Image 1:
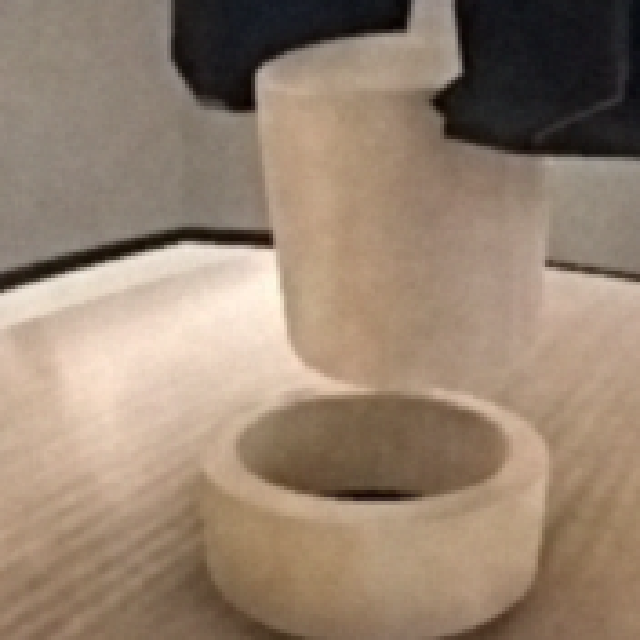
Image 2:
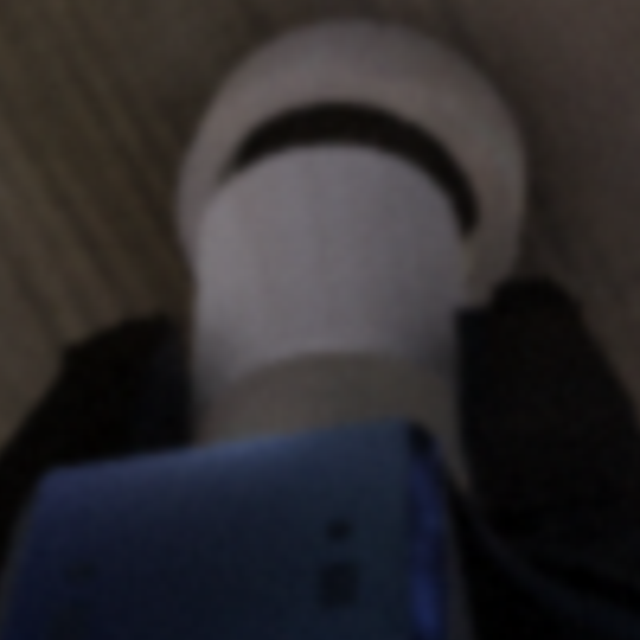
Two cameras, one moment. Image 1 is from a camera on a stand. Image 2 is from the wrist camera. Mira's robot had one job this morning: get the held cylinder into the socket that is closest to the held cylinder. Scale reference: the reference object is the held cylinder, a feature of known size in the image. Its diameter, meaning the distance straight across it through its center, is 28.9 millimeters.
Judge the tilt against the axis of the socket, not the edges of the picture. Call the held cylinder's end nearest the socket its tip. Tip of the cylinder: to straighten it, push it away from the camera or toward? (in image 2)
Away
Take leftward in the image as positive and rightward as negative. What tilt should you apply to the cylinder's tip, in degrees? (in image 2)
-13°
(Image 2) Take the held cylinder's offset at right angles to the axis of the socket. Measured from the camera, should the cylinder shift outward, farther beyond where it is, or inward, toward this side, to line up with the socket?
Outward
